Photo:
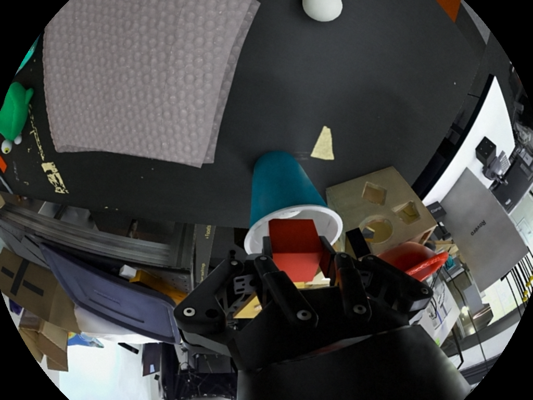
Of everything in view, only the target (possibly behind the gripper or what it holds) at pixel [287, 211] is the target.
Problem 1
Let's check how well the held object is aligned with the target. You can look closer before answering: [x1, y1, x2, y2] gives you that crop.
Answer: [250, 190, 350, 290]
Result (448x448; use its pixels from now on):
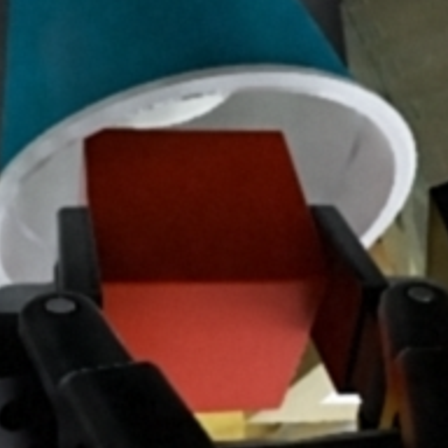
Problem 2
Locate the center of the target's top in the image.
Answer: [170, 95]
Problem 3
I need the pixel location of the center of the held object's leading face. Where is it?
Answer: [172, 202]
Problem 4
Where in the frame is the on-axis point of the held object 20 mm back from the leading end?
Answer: [183, 266]
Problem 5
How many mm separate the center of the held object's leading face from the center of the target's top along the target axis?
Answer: 31.4 mm
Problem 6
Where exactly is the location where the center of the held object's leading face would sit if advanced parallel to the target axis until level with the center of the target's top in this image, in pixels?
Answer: [148, 100]
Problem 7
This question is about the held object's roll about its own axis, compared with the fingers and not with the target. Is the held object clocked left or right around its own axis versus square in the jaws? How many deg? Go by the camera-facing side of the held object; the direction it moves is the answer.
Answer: 0.7° right
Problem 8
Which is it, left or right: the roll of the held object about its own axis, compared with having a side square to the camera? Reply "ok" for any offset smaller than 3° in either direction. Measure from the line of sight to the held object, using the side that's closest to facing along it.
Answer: right
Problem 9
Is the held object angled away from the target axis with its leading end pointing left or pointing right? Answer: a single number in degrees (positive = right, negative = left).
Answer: 2.6
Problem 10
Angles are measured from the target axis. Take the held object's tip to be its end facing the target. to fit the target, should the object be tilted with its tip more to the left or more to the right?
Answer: left
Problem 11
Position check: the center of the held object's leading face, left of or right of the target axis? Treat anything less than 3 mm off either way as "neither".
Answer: left
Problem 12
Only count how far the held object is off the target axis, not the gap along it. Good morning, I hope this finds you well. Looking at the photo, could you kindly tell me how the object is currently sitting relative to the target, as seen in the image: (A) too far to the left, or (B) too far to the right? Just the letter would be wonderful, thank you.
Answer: A
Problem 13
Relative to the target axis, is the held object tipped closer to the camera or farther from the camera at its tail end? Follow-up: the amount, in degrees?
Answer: 12.9° closer
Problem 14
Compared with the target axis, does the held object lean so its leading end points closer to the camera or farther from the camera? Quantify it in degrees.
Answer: 12.9° farther
